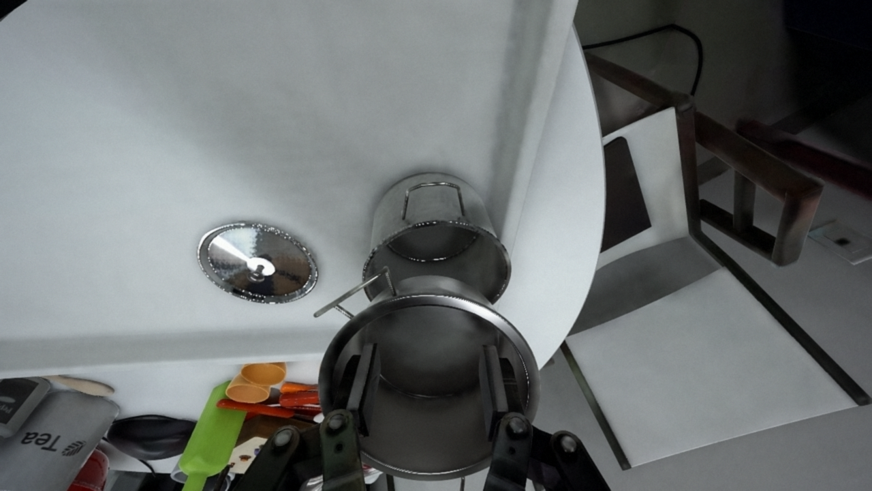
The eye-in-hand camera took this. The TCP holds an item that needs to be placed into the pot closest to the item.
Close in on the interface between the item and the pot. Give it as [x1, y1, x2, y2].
[310, 121, 680, 491]
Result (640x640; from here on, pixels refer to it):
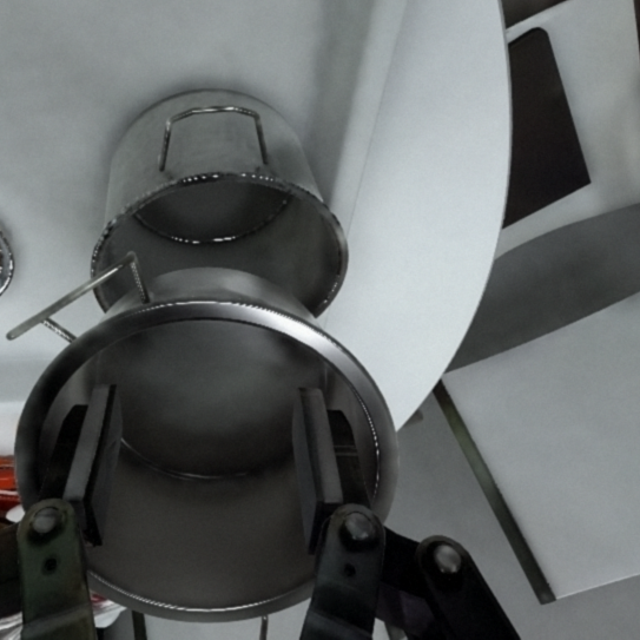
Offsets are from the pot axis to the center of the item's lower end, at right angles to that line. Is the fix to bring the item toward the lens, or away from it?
Toward the lens, 13 mm.
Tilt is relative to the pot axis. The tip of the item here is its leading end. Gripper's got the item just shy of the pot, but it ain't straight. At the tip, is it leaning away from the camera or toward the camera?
Away
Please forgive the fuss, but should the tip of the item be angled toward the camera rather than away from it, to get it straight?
Yes
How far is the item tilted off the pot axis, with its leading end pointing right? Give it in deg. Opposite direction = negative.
3
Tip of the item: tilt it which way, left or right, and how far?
3° to the left
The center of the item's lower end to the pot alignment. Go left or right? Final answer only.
Right
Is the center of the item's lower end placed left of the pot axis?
Yes
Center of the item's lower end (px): [209, 380]
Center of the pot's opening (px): [222, 279]
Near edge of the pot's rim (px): [214, 182]
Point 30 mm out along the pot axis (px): [230, 345]
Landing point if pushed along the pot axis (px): [202, 305]
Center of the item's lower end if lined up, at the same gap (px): [231, 354]
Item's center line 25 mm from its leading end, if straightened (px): [215, 452]
